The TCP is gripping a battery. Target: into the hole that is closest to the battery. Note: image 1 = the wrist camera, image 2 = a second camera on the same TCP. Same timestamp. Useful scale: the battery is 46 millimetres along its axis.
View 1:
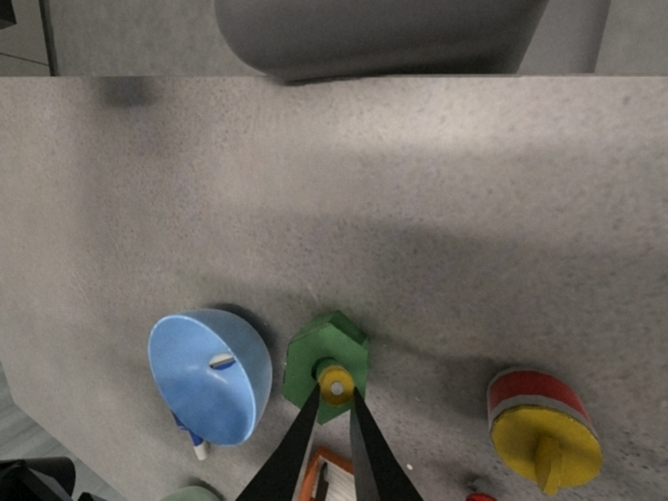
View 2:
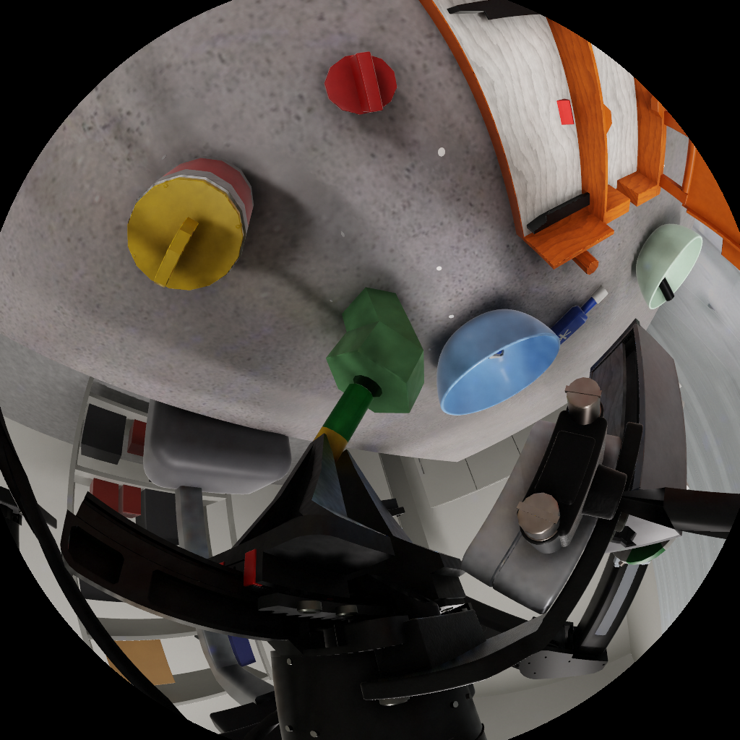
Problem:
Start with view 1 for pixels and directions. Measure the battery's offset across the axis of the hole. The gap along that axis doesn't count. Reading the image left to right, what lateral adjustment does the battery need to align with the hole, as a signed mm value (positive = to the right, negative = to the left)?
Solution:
-1 mm

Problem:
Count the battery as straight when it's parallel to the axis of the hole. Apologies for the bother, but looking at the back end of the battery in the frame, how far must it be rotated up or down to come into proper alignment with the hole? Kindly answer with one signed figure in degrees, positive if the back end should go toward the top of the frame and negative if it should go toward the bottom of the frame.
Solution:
-2°

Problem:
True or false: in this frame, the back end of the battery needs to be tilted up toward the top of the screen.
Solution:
False

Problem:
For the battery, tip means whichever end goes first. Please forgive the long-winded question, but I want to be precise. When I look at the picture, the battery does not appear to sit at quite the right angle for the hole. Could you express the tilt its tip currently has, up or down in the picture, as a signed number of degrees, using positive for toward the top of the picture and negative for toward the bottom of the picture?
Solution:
-2°

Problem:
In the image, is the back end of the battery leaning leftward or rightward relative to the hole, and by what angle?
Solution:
Leftward, 2°
